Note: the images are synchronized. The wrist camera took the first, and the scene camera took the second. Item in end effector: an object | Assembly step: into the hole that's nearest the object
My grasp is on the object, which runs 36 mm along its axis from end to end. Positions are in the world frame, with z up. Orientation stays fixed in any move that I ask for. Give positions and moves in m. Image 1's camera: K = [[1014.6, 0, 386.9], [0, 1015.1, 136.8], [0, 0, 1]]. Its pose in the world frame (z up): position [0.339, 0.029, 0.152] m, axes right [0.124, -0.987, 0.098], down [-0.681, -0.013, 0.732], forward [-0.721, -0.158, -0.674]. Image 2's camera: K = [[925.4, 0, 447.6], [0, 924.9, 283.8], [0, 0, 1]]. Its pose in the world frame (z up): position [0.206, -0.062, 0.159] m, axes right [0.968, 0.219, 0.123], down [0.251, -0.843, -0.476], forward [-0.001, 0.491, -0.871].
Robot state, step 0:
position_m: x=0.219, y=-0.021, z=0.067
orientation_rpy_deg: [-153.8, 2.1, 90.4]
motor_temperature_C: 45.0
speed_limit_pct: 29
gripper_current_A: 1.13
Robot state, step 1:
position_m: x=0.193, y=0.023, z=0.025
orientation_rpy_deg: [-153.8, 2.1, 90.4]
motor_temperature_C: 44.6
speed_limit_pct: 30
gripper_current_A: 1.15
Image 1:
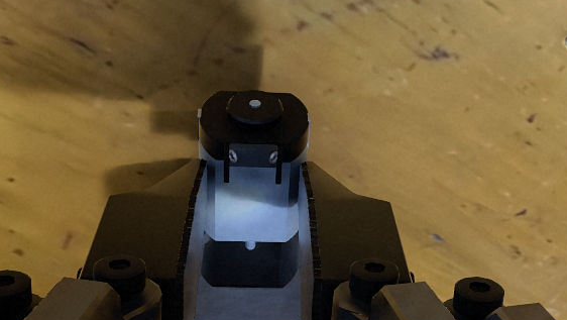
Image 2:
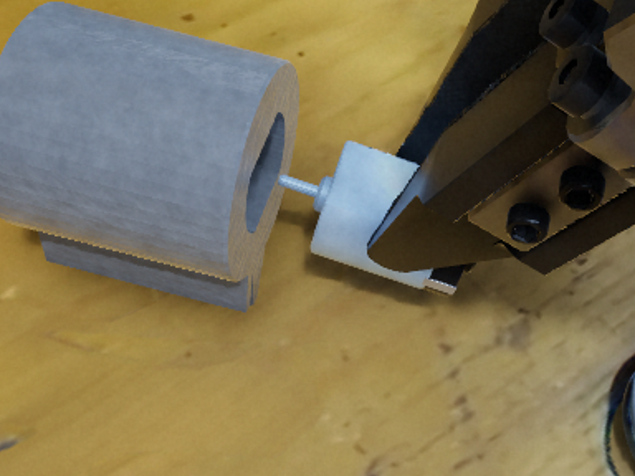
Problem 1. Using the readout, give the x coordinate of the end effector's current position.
0.193 m
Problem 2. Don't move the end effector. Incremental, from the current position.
x=0.000, y=0.000, z=0.000
